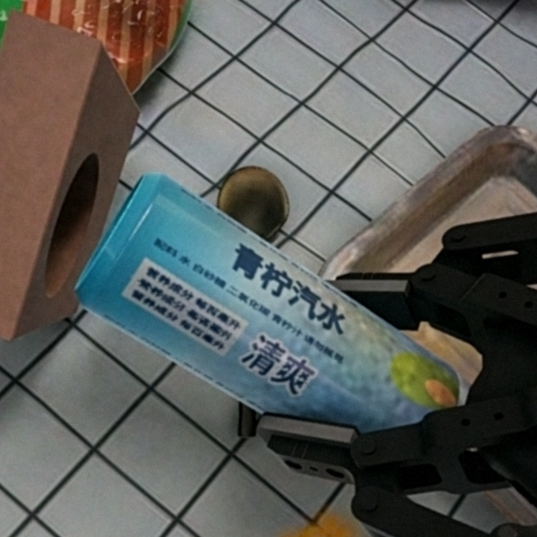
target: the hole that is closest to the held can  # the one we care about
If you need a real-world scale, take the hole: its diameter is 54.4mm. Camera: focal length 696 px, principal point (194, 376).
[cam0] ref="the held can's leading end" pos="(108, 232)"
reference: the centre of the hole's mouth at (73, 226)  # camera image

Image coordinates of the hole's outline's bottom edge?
(50, 297)
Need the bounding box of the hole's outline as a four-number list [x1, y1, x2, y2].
[44, 153, 99, 297]
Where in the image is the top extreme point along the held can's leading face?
(145, 170)
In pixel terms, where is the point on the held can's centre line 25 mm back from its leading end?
(170, 271)
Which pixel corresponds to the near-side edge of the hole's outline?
(56, 221)
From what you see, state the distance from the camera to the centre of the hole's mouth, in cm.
26.5 cm
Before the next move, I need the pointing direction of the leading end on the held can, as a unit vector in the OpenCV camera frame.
[-0.83, -0.49, -0.25]
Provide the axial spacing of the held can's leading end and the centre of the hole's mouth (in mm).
15.9
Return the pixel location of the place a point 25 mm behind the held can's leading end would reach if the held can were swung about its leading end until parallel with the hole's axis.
(178, 256)
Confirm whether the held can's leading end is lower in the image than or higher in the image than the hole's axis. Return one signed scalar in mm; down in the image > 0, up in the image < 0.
-2.4
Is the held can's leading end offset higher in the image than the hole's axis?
Yes
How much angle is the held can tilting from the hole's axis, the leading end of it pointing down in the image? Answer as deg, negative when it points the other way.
-13
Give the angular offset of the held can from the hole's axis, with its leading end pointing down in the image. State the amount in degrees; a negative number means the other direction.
-13
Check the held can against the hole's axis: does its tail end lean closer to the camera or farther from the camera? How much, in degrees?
11 degrees farther
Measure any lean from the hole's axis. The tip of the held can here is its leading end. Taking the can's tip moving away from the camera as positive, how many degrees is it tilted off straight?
-11°
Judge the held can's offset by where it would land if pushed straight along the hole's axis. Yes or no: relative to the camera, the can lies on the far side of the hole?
No
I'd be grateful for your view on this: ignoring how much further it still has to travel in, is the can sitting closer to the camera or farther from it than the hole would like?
closer
